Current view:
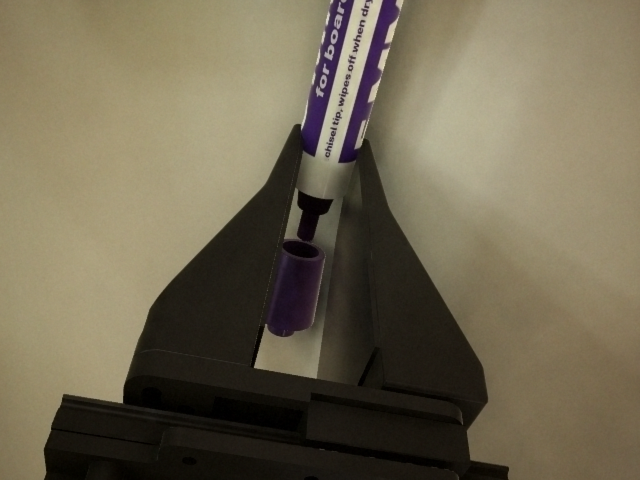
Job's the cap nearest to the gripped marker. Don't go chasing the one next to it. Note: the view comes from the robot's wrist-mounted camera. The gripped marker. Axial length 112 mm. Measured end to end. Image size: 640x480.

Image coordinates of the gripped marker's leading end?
(303, 241)

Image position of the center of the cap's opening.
(300, 249)

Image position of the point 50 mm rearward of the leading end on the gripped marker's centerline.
(346, 77)

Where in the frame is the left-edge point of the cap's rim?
(282, 244)

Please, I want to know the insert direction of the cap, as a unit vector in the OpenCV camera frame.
[-0.23, 0.90, 0.37]

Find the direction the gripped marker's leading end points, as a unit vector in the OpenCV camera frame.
[-0.23, 0.82, 0.52]

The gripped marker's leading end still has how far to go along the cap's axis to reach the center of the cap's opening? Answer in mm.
4 mm

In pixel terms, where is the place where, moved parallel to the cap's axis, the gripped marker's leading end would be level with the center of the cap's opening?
(300, 253)

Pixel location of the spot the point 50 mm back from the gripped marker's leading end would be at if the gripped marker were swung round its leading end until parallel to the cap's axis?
(346, 69)

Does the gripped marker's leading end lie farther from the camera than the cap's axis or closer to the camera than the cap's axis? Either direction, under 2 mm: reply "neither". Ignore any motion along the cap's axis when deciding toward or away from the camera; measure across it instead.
closer

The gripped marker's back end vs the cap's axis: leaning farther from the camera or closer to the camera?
closer
